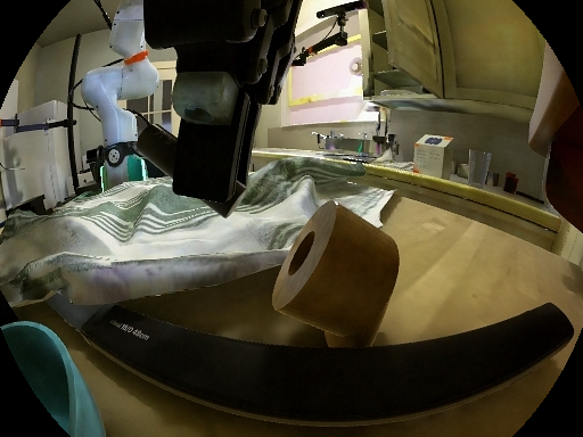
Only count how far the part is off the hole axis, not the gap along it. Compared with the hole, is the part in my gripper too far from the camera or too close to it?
It's too far from the camera.
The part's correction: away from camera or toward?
Toward the camera.
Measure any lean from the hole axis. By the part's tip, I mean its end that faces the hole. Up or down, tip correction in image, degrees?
Up 6°
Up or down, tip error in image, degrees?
Down 6°
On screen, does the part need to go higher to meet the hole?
No
